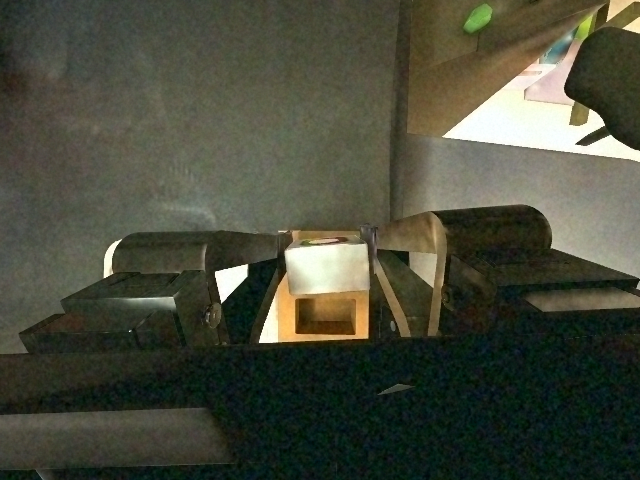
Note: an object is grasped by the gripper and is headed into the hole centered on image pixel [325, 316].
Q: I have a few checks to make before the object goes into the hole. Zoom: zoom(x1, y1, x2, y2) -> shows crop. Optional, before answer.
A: zoom(190, 100, 470, 380)
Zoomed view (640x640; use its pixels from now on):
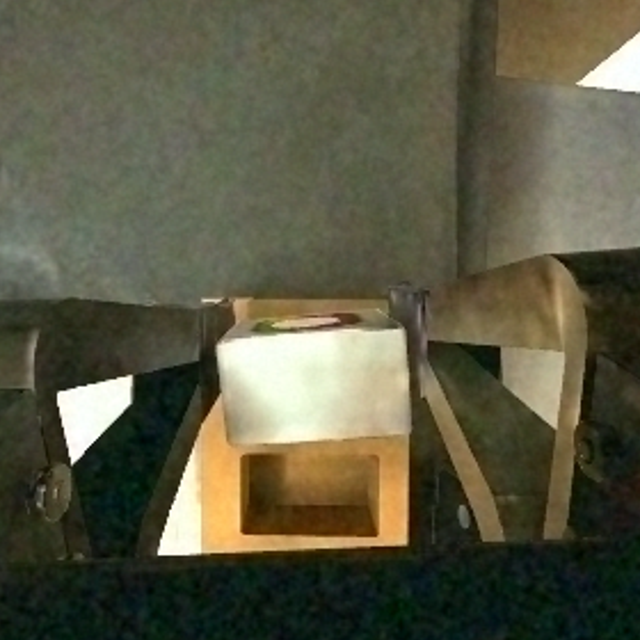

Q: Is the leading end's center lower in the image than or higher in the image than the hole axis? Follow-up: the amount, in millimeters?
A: higher, 42.4 mm

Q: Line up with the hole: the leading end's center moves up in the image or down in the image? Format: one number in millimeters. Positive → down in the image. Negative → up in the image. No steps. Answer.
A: 42.4

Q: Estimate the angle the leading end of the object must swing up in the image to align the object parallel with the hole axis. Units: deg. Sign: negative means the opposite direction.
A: -5.7

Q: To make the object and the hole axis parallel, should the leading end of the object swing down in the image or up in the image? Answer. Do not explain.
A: down

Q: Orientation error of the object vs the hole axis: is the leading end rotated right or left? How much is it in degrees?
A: right, 0.7 degrees

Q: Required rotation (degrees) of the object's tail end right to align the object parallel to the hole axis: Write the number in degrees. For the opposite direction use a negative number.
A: 0.7

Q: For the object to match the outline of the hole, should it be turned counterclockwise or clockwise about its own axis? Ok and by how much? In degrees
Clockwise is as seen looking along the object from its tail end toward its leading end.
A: clockwise, 5.5 degrees

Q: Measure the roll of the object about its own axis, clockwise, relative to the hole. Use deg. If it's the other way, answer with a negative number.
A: -5.5
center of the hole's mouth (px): x=309, y=495
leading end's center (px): x=311, y=352
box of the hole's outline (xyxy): [240, 452, 379, 537]
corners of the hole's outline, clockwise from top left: x=240, y=452, x=379, y=454, x=378, y=537, x=240, y=535
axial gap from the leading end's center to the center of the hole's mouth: 9.6 mm
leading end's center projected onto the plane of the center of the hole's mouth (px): x=310, y=349
